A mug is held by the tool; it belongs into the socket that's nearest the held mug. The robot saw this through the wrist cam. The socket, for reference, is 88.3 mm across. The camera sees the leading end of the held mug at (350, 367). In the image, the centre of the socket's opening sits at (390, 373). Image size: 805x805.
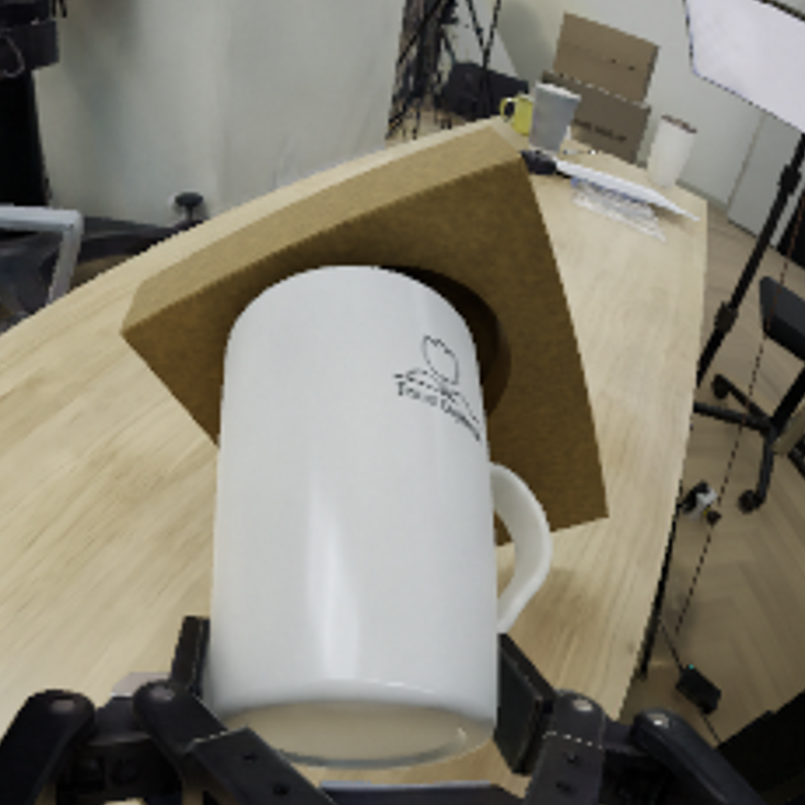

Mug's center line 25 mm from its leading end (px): (352, 418)
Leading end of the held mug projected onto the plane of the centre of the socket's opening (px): (349, 355)
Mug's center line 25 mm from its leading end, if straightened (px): (355, 413)
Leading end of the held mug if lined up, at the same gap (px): (392, 385)
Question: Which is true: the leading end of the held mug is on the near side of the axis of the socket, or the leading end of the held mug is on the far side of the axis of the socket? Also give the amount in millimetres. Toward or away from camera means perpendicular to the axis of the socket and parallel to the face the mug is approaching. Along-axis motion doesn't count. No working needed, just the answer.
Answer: Near side, 10 mm
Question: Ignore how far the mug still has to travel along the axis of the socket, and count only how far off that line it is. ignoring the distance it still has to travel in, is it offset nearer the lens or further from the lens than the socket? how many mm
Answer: nearer the lens, 10 mm
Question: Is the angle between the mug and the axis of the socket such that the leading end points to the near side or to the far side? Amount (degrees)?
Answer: Near side, 6°
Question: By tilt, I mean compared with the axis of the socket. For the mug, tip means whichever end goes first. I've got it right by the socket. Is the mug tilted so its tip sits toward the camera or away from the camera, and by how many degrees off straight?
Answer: Tip toward the camera, 6°
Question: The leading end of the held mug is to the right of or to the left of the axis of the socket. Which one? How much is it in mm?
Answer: Left, 13 mm
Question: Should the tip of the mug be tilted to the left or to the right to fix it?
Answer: The tip should be tilted to the left.
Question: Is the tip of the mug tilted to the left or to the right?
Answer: The tip is tilted to the right.
